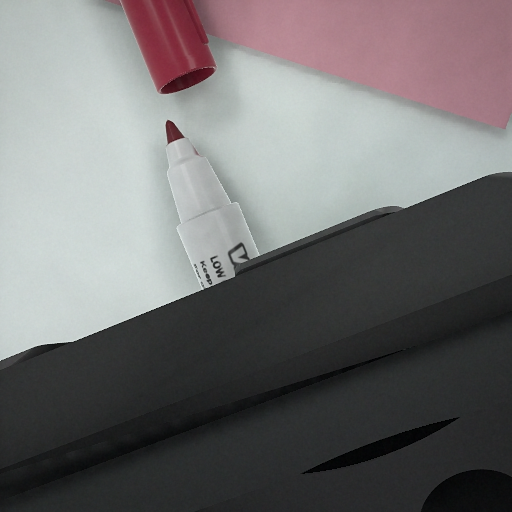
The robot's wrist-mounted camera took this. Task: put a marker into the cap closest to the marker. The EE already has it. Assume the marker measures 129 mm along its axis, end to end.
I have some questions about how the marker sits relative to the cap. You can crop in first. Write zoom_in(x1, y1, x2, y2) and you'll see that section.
zoom_in(60, 30, 250, 220)
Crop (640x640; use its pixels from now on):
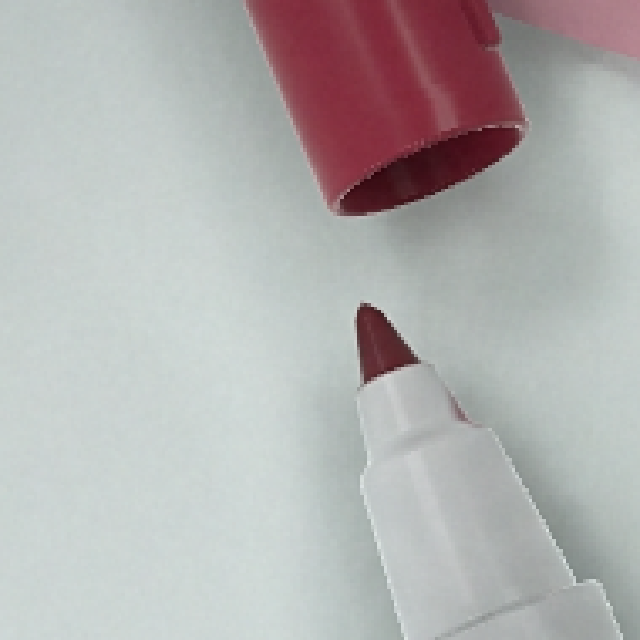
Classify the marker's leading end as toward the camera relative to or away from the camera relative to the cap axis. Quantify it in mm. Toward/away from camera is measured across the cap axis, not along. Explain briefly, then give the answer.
Leading end at (361, 300), cap at (430, 171)
Gap along the axis ≈ 6.1 mm
Pushed straight in, it lands at (326, 219)
Its miss has a component of 4.3 px away from the camera
Scale that way ≈ 3.2 px/mm
Offset = 4.3 / 3.2 = 1.3 mm
So: Away, 1.3 mm
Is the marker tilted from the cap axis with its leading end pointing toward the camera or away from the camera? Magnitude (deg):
Away, 6°
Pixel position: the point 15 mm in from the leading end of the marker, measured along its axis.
(441, 494)
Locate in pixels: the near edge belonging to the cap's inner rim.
(424, 148)
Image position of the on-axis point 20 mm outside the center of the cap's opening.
(541, 437)
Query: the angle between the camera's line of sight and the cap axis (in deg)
78°
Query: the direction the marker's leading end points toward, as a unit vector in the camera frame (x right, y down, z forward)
[-0.38, -0.92, -0.05]
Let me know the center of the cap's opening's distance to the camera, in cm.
12.2 cm
